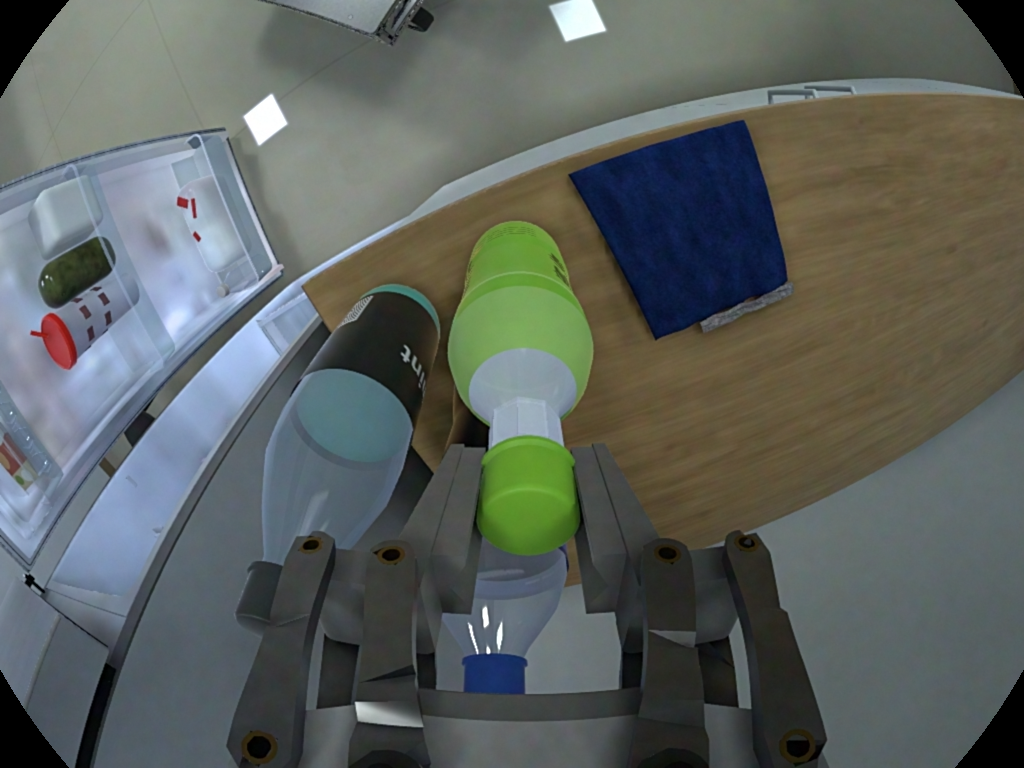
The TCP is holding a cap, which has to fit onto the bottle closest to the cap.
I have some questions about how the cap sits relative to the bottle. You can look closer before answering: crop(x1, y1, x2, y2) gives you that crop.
crop(440, 410, 610, 580)
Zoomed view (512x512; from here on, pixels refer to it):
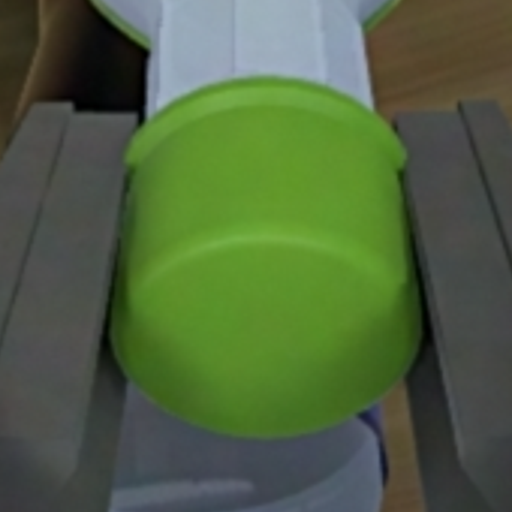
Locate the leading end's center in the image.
(264, 201)
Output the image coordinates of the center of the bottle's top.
(259, 153)
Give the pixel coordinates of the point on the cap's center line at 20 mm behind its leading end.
(266, 329)
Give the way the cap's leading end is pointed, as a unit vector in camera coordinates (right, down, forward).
[0.02, -0.43, 0.90]
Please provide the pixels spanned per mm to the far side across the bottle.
6.0
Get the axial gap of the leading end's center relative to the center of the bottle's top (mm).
7.8 mm
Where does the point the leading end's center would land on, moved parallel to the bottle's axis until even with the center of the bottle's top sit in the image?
(262, 150)
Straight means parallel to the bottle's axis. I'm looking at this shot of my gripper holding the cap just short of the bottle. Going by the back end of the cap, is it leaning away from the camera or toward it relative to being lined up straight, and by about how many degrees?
Toward the camera, 10°
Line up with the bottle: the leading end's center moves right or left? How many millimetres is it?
left, 0.3 mm
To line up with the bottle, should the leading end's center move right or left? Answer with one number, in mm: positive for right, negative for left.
-0.3
